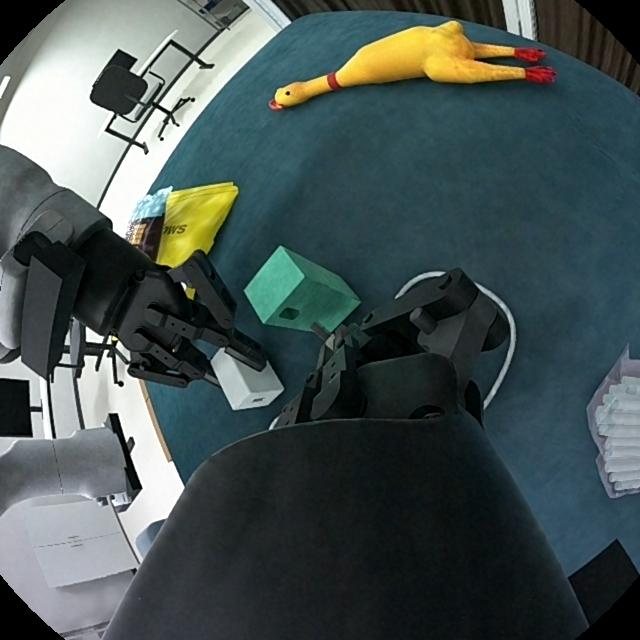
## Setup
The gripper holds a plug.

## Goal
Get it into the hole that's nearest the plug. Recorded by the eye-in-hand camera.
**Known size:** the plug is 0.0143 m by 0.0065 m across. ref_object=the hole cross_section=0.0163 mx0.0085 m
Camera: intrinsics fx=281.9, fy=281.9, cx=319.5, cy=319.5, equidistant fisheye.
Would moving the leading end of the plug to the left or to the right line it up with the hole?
Left
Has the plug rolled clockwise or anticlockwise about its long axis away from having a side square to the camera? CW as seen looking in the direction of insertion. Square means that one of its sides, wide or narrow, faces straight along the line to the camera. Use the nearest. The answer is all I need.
Anticlockwise
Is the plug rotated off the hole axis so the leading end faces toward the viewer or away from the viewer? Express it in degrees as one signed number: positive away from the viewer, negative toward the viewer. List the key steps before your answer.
Leading end at [313, 324]
10 mm back along its center line: [326, 335]
If it were straight, that would be at [322, 337]
The difference has a component of 2.5 px away from the viewer
At about 0.69 px/mm, that's 2.5 / 0.69 = 3.6 mm
Its back end leans asin(3.6 / 10) = 21° that way, so its leading end points toward the viewer
Answer: -21
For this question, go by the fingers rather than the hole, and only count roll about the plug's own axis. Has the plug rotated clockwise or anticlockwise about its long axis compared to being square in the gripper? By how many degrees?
Clockwise, 8 degrees
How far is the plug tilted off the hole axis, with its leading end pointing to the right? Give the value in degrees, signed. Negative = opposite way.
-14
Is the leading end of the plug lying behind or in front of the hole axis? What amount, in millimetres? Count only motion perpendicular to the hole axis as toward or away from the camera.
In front, 0.6 mm
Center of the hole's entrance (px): [290, 313]
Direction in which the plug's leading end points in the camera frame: [-0.76, -0.65, 0.06]
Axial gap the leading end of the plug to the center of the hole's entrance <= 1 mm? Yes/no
No
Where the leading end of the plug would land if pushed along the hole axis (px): [300, 306]
